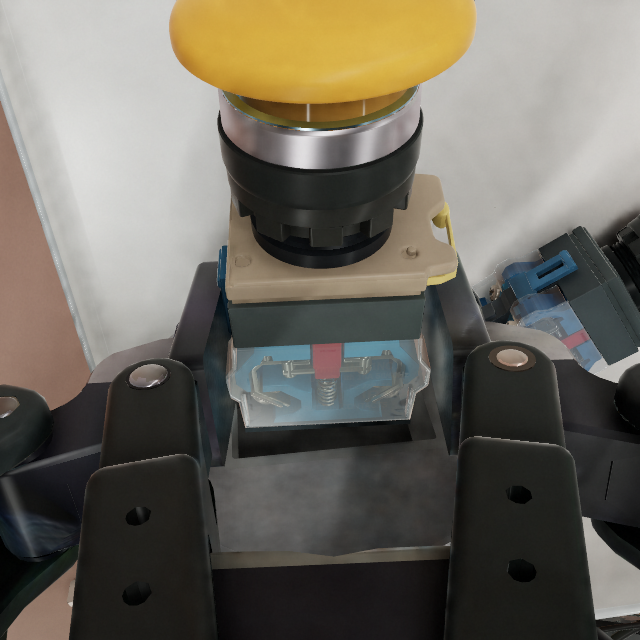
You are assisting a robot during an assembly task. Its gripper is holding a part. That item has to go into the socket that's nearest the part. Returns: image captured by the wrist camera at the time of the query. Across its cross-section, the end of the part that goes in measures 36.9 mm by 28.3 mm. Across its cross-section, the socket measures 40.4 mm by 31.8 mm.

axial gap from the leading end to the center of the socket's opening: 4.6 mm
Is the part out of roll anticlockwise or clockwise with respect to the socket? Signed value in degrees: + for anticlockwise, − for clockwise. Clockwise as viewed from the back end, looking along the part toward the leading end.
-4
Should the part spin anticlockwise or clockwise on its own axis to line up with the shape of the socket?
anticlockwise
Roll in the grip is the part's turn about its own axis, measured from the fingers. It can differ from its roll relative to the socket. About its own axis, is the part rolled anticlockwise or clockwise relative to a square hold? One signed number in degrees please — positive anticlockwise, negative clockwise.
2
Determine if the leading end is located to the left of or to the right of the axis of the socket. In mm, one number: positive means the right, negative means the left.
-0.3
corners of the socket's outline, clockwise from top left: [230, 352], [402, 337], [437, 438], [232, 459]
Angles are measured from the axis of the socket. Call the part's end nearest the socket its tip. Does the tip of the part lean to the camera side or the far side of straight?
It leans to the far side, by 9°.
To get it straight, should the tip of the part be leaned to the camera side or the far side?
Lean it 9° to the camera side.
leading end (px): [324, 375]
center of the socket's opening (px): [325, 392]
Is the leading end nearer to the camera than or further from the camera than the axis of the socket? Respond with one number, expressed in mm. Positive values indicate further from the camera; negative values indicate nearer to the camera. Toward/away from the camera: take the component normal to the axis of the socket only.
0.4
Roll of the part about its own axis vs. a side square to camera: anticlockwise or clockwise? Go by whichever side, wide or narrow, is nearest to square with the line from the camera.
anticlockwise
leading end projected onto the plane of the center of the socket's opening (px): [324, 391]
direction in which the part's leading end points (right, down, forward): [0.01, 0.68, 0.74]
